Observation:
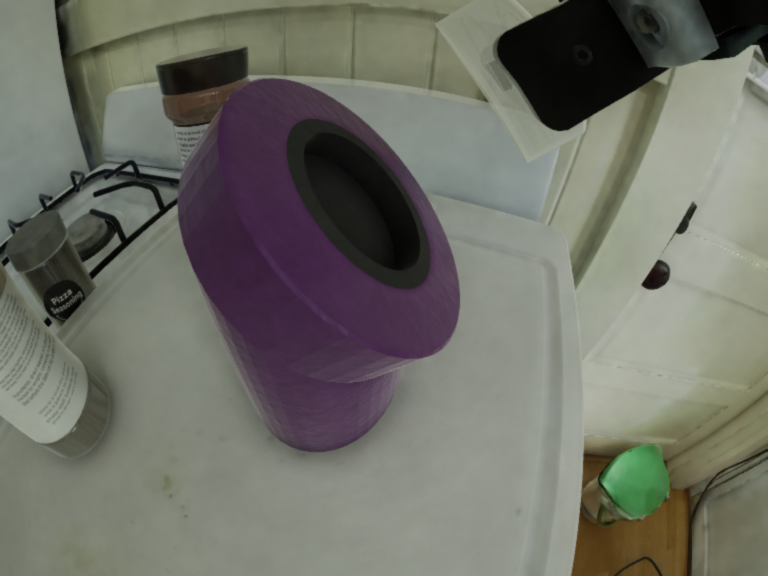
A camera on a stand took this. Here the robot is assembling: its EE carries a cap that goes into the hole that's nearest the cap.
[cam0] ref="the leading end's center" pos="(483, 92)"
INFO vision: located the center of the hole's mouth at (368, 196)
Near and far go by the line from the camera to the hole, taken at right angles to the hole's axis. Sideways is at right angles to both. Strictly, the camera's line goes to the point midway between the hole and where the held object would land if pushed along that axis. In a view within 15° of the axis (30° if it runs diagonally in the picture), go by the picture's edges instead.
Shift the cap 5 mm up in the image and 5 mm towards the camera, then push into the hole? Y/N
No. That move goes the wrong way. Tilt the cap's tail end 3° up in the image, pivoting on its leading end. Shift the cap 5 mm down in the image and 5 mm towards the camera. Then slide it straight in.
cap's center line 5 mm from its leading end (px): (499, 83)
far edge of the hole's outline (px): (390, 177)
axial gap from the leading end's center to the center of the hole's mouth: 43 mm
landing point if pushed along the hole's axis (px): (363, 178)
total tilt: 3°
